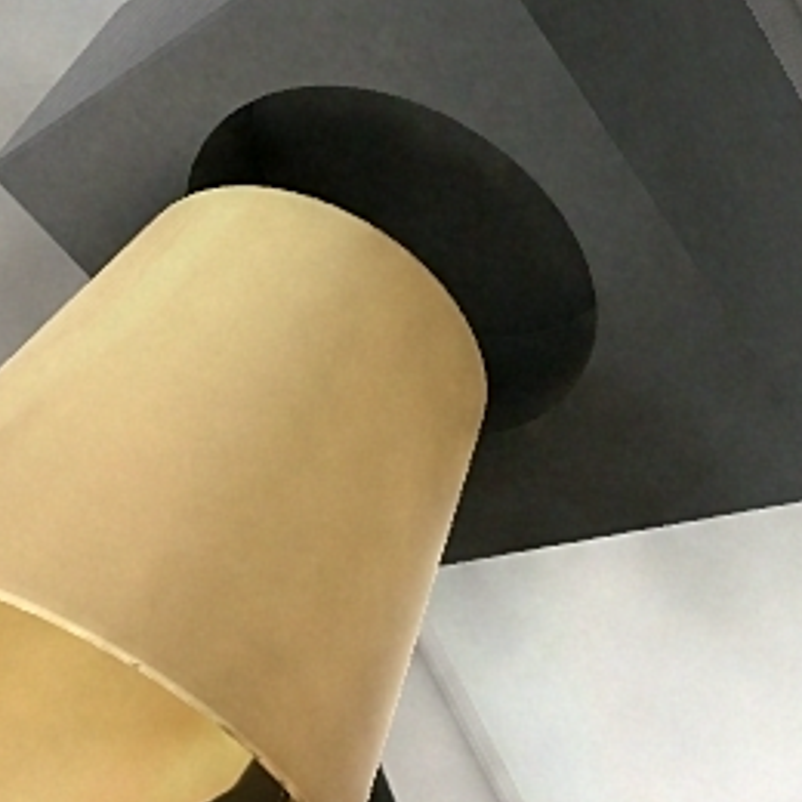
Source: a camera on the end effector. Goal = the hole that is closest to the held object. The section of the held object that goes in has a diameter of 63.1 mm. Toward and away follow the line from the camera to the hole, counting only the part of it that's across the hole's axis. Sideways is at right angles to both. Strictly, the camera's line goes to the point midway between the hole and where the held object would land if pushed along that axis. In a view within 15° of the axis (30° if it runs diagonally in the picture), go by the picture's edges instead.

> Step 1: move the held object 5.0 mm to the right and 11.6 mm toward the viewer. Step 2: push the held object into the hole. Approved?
Yes. It's already straight, so go ahead.
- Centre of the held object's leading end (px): (311, 339)
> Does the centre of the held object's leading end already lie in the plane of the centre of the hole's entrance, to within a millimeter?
No
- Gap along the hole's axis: 6.9 mm
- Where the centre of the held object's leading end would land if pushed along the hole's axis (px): (328, 309)
